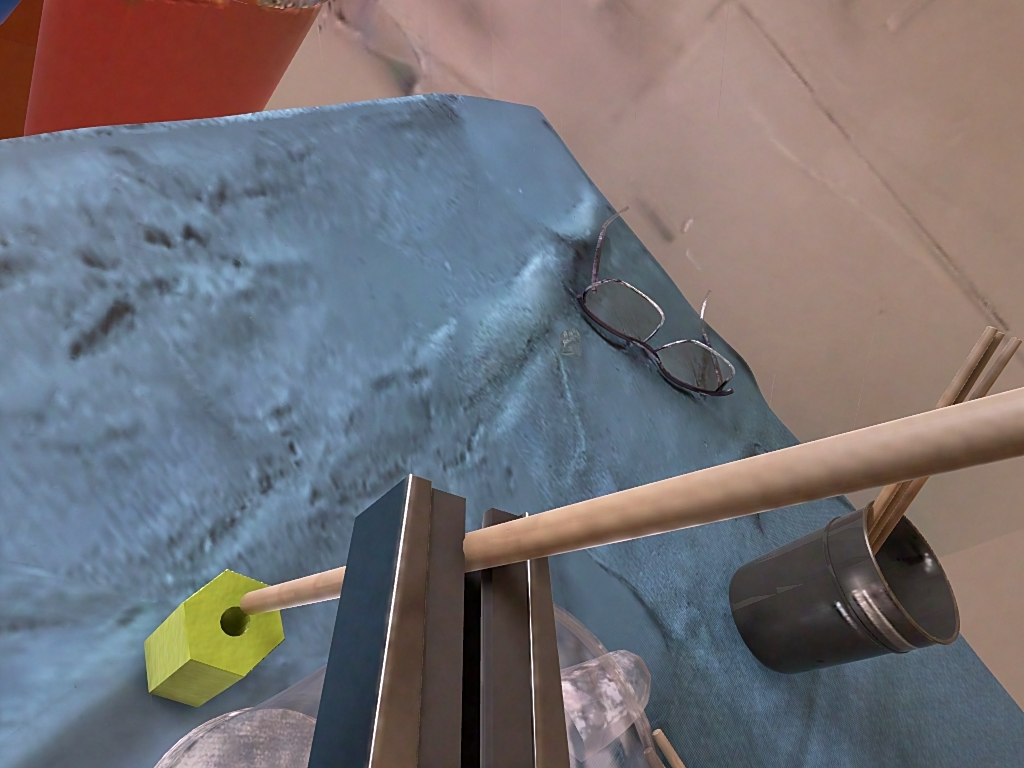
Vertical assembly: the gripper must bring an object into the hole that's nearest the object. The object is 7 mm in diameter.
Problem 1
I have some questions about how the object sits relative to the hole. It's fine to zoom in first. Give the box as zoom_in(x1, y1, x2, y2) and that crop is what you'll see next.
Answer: zoom_in(180, 540, 280, 640)
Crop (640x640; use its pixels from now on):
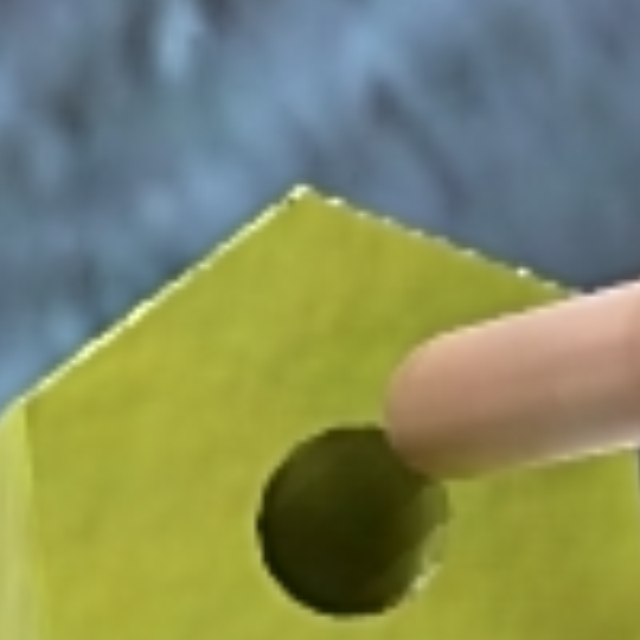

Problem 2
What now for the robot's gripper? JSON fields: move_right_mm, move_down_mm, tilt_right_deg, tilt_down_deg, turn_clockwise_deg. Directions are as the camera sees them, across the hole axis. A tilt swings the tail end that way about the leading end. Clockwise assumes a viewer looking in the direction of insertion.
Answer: {"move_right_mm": -1.5, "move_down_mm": 3.9, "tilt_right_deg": -1, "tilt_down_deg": -12, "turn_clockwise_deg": 0}

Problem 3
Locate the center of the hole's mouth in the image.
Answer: (355,520)

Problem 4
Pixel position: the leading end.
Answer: (453,407)

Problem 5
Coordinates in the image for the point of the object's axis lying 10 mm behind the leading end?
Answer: (519,391)

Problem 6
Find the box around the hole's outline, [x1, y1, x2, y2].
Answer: [258, 425, 450, 617]

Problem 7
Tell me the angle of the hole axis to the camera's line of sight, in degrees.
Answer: 23

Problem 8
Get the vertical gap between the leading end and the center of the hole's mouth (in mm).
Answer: 6.9

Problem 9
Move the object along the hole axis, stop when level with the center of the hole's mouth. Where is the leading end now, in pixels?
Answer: (405,447)

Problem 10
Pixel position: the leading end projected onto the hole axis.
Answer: (402,481)
